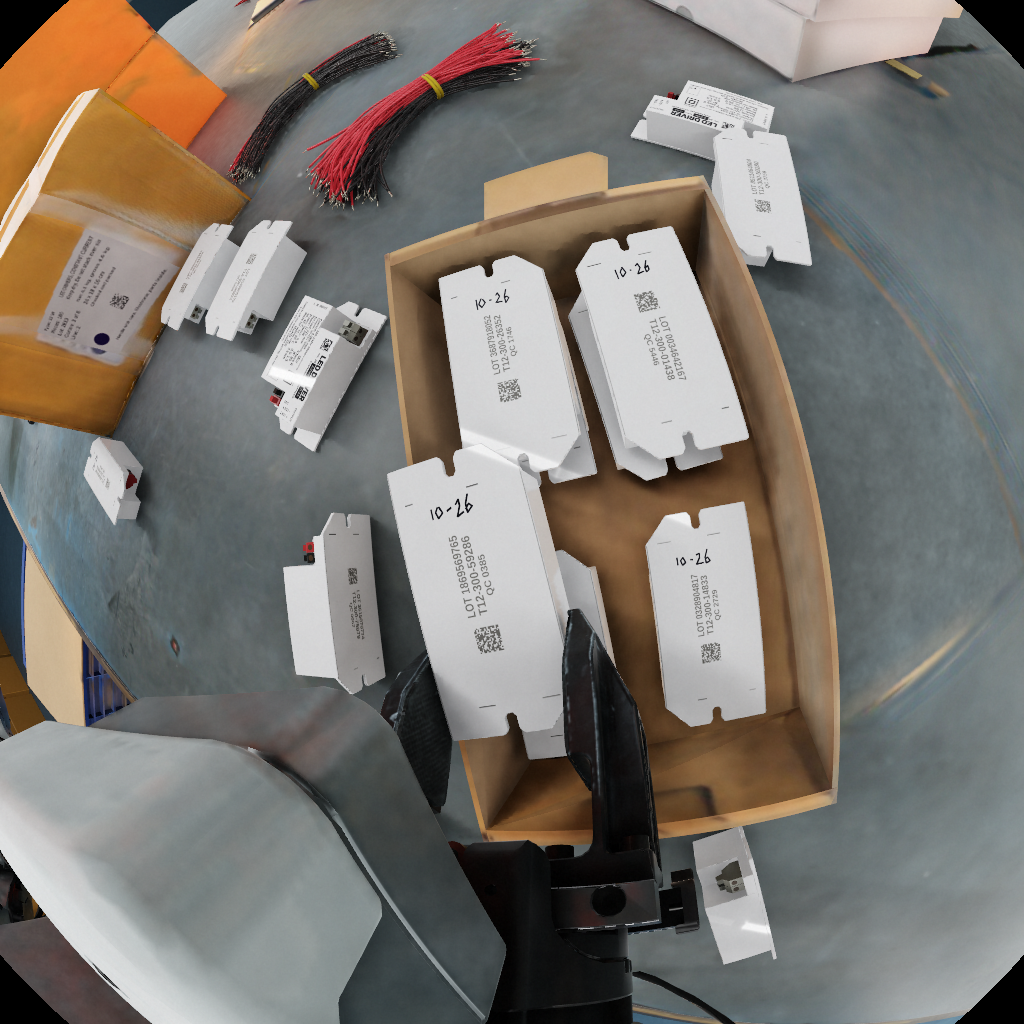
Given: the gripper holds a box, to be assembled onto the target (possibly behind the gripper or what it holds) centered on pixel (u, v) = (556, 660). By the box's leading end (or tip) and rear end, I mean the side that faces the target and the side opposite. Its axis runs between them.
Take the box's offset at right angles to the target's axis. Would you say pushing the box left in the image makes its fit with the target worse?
Yes
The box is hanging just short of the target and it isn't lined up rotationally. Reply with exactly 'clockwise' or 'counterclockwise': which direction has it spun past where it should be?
counterclockwise
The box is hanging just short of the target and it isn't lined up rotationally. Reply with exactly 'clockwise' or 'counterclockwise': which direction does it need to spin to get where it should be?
clockwise
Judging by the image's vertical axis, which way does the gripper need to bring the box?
Down
